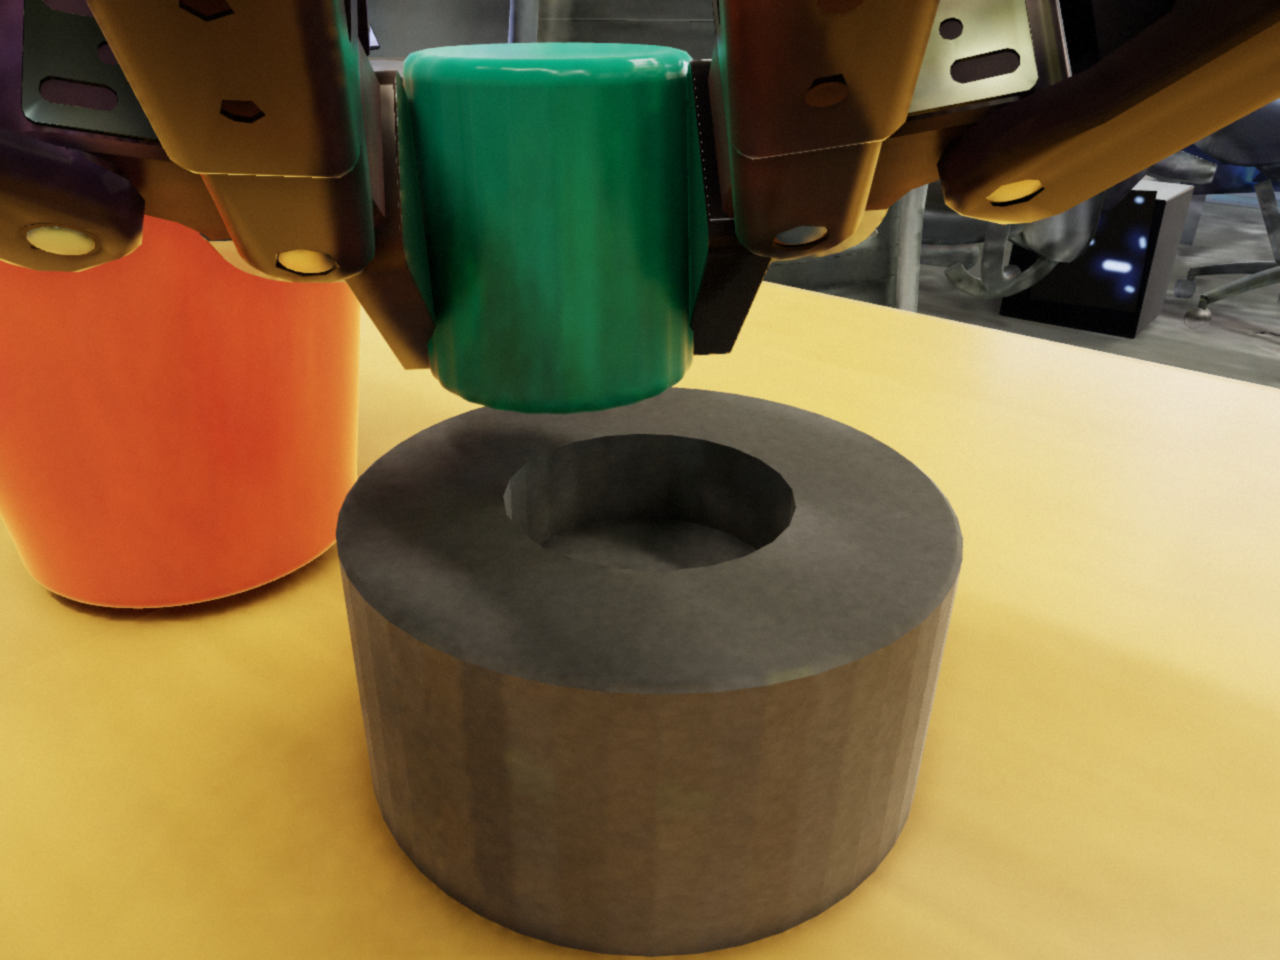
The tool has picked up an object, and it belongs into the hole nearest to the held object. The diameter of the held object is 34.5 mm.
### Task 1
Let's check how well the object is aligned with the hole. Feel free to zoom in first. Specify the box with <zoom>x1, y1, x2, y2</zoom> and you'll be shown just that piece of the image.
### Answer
<zoom>120, 0, 850, 730</zoom>
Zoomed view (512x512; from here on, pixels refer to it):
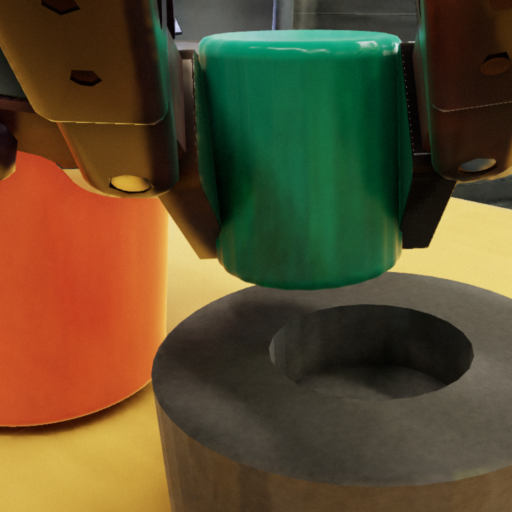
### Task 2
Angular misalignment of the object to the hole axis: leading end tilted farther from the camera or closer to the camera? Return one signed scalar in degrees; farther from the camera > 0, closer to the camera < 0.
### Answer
+1
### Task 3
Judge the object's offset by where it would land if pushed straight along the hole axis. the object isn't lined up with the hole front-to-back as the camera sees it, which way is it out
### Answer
back, away from the camera
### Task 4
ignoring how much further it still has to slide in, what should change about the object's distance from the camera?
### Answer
make it closer
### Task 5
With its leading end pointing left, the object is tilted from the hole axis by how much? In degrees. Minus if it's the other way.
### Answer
-1
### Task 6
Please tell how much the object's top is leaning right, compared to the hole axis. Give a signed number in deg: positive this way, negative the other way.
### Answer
-1
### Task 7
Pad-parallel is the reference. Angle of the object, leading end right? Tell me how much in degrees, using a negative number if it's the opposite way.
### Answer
-2
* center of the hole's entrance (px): (371, 345)
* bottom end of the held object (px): (310, 256)
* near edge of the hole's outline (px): (376, 400)
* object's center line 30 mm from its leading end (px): (303, 89)
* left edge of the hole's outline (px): (269, 345)
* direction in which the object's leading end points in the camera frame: [0.00, 0.88, 0.47]
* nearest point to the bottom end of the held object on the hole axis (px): (373, 279)
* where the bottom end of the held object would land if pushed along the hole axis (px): (312, 318)
